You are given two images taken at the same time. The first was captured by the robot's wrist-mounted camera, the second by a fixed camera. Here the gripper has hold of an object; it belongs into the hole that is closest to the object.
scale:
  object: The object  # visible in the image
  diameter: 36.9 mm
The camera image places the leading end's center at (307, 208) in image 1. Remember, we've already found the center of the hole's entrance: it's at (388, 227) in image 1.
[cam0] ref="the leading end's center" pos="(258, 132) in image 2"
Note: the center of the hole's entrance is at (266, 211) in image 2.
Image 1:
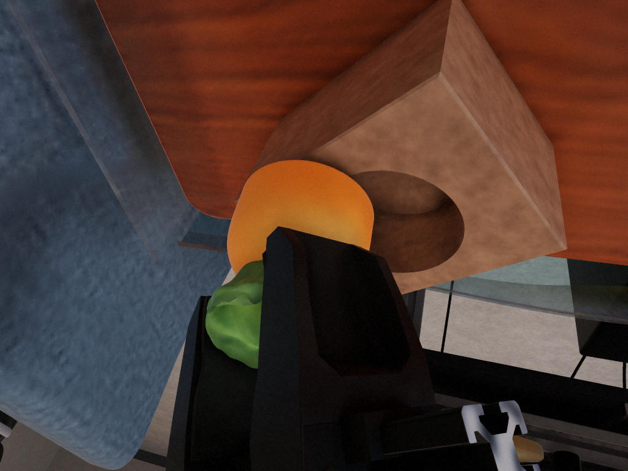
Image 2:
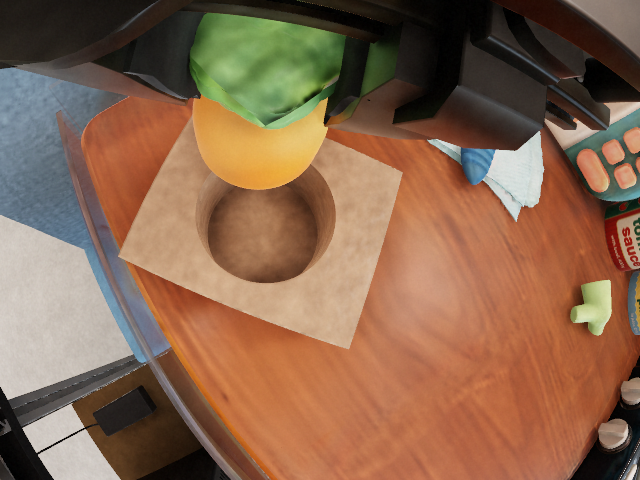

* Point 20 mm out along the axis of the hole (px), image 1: (376, 282)
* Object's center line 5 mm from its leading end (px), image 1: (304, 221)
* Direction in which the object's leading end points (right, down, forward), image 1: [0.18, -0.75, 0.64]
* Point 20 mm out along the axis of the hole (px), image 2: (270, 185)
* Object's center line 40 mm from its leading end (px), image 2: (273, 43)
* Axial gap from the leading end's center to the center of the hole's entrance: 4.9 mm
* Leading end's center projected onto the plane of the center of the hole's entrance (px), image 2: (257, 140)
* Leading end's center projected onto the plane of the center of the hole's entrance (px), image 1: (312, 196)
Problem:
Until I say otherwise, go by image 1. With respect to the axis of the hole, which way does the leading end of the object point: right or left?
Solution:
Left
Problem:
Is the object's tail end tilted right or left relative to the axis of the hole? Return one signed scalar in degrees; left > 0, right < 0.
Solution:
-5
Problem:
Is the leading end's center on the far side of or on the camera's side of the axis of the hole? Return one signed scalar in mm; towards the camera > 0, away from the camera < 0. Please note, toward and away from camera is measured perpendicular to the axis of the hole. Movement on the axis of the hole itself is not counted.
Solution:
3.4
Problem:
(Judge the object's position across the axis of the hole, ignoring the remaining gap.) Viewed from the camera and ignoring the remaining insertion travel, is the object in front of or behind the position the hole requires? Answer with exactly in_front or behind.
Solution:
in_front
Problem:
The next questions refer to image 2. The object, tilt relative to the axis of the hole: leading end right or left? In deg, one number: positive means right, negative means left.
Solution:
-2
